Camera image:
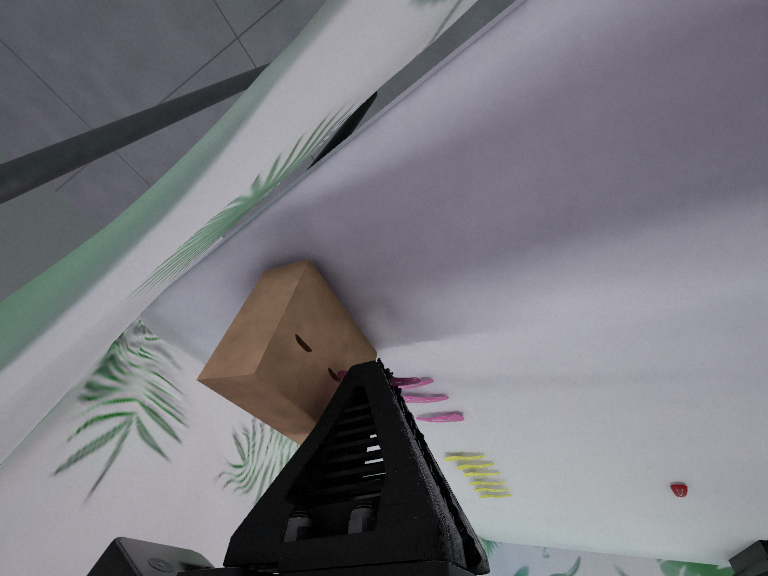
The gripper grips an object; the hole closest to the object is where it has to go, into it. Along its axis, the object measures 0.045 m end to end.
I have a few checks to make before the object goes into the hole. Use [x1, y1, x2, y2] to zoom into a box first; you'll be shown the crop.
[300, 300, 440, 440]
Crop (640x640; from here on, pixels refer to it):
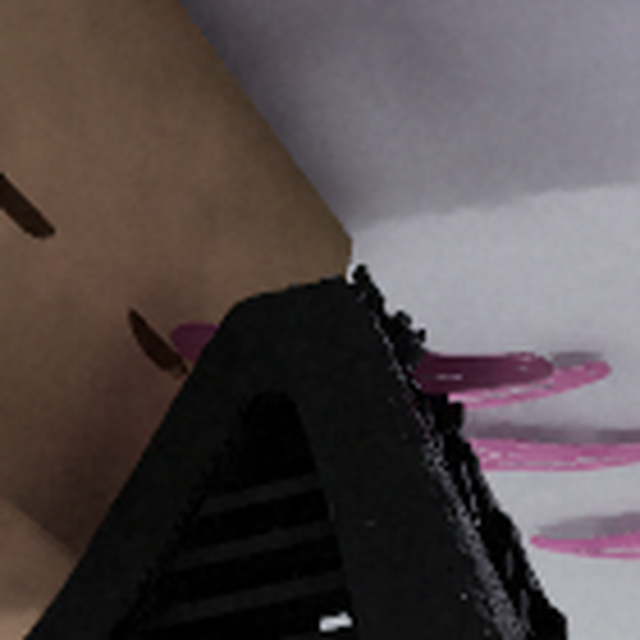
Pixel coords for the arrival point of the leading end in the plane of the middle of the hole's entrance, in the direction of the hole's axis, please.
(148, 353)
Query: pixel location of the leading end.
(177, 350)
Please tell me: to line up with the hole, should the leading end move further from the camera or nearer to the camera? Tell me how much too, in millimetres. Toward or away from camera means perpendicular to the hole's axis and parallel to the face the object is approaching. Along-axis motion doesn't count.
1.9 mm further
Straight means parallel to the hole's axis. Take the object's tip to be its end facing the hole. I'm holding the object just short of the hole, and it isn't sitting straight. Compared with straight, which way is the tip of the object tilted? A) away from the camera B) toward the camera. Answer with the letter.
A
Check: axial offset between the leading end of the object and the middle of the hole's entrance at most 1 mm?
no
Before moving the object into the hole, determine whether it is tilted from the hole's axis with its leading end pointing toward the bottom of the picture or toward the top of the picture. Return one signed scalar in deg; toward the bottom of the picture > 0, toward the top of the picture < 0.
-7
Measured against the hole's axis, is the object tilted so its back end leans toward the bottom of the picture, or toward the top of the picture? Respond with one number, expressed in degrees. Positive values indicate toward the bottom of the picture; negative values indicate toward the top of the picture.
7
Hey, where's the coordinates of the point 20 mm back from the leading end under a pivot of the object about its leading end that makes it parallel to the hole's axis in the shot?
(336, 337)
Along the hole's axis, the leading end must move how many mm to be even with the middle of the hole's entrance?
3.9 mm
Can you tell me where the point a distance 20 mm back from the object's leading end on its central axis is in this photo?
(329, 362)
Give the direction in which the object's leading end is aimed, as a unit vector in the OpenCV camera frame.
[-0.88, 0.08, 0.47]
